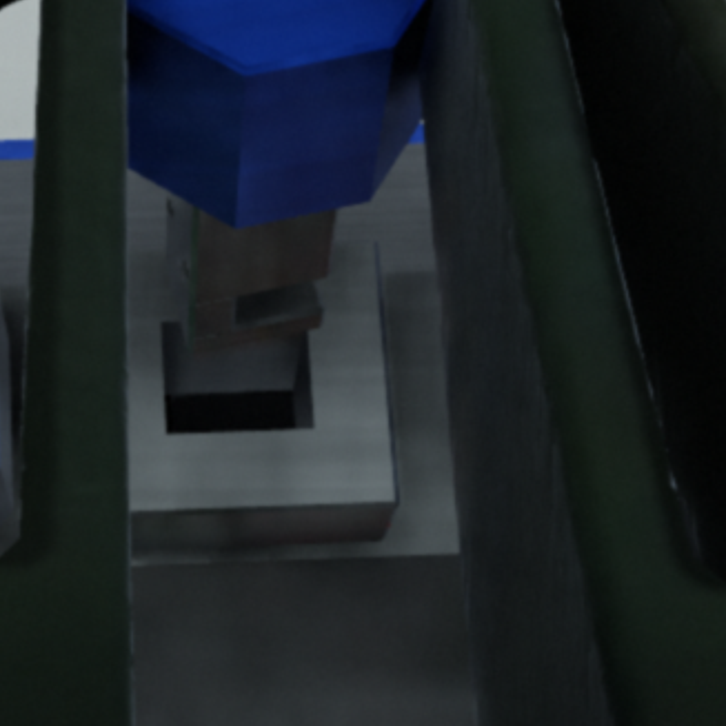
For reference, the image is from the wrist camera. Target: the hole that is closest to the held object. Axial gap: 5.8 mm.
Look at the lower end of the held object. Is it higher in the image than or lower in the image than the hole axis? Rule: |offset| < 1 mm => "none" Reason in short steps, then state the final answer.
Lower end at (243,295), hole at (236,374)
Gap along the axis ≈ 5.8 mm
Pushed straight in, it lands at (241,320)
Its miss has a component of 54.4 px toward the top of the picture
Scale that way ≈ 16.69 px/mm
Offset = 54.4 / 16.69 = 3.3 mm
So: Higher
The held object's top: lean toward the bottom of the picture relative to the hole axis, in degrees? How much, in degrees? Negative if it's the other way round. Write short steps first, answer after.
Lower end at (243,295)
30 mm back along its center line: (263,38)
If it were straight, that would be at (259,132)
The difference has a component of 96.8 px toward the top of the picture
At about 19.82 px/mm, that's 96.8 / 19.82 = 4.9 mm
Its top leans asin(4.9 / 30) = 9° that way, so its lower end points toward the bottom of the picture
So: -9
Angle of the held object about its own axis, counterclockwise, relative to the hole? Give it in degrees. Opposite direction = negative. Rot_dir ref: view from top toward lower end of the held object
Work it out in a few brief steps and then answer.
Across its lower end, its midline runs from (176,309) to (311,281)
Matched to the hole, that would run from (174,297) to (313,293)
So it's rolled about 10° counterclockwise
So: 10
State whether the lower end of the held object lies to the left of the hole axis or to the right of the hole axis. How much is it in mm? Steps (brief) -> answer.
Lower end at (243,295), hole at (236,374)
Gap along the axis ≈ 5.8 mm
Pushed straight in, it lands at (241,320)
Its miss has a component of 6.2 px right
Scale that way ≈ 16.85 px/mm
Offset = 6.2 / 16.85 = 0.4 mm
So: Right, 0.4 mm
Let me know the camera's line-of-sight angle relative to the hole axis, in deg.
13°
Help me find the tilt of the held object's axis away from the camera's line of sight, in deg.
24°
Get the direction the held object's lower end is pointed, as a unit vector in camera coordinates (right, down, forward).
[0.03, 0.56, 0.83]
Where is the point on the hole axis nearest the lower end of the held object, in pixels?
(239,351)
